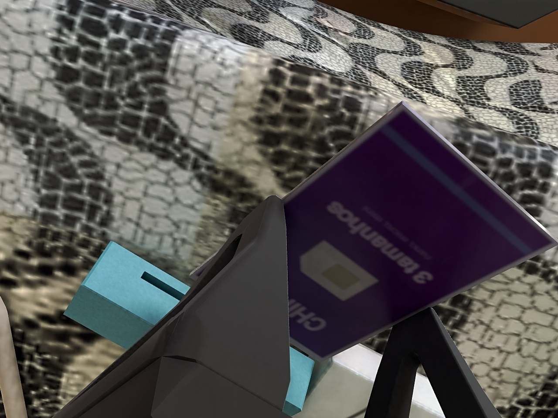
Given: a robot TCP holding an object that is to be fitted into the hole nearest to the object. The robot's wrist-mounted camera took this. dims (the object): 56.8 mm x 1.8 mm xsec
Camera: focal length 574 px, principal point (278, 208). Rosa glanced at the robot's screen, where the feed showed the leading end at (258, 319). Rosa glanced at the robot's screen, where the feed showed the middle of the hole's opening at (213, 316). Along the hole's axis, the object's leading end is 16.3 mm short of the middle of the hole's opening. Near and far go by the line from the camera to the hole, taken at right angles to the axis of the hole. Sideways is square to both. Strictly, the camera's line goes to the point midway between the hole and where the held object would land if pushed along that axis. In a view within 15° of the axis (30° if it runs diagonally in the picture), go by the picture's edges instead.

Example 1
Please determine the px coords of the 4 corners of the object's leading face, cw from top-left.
(190, 272), (320, 358), (320, 362), (188, 276)
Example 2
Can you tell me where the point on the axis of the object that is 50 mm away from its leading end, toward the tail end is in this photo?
(362, 253)
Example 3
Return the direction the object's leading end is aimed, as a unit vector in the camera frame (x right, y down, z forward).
[-0.61, 0.49, 0.62]
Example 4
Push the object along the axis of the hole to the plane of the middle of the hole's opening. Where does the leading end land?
(236, 336)
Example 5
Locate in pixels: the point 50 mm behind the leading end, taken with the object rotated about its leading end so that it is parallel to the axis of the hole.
(343, 249)
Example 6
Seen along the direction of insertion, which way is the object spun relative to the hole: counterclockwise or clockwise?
It's spun counterclockwise.
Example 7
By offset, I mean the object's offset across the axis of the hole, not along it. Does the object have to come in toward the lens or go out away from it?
in
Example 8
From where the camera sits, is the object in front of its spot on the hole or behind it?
behind
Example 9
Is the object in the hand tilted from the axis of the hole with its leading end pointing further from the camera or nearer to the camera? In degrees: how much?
Nearer, 7°
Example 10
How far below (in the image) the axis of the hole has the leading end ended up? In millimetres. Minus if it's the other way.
10.8
